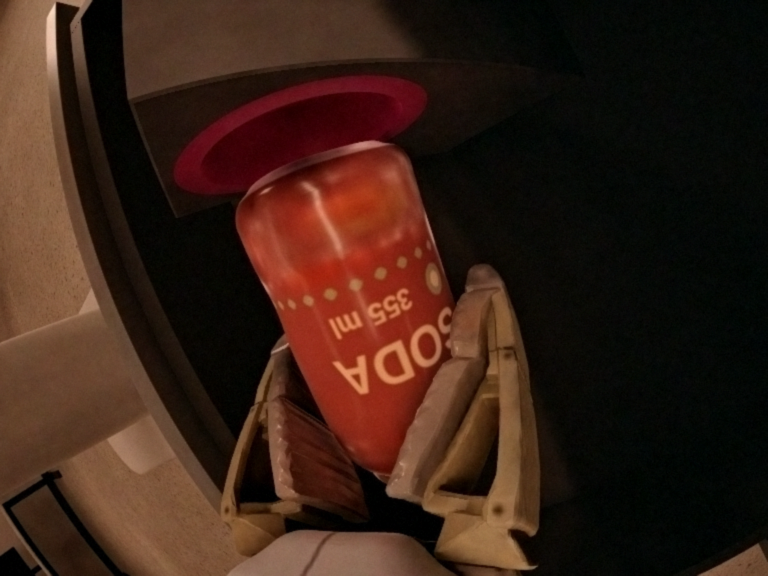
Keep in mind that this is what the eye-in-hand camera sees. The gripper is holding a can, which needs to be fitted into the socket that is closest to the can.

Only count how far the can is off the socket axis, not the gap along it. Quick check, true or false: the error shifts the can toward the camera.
False
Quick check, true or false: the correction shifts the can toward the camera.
True
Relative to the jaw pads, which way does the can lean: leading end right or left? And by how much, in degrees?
1° right
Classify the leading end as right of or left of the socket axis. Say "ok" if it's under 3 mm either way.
ok
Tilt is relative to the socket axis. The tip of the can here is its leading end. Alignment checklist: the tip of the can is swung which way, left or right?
left
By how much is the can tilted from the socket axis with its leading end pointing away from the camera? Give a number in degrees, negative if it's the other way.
-4
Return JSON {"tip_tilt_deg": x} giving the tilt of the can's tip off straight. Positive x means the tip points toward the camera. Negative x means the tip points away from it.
{"tip_tilt_deg": 4}
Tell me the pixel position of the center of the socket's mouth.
(302, 144)
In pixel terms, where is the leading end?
(313, 167)
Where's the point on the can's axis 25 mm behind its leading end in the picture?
(337, 231)
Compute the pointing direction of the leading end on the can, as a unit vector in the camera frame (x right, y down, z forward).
[-0.35, -0.92, -0.19]
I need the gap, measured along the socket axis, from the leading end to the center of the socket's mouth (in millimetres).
4.4
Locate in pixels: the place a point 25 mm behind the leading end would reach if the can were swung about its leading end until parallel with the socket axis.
(334, 232)
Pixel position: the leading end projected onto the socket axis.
(306, 156)
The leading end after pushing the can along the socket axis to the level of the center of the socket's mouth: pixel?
(309, 156)
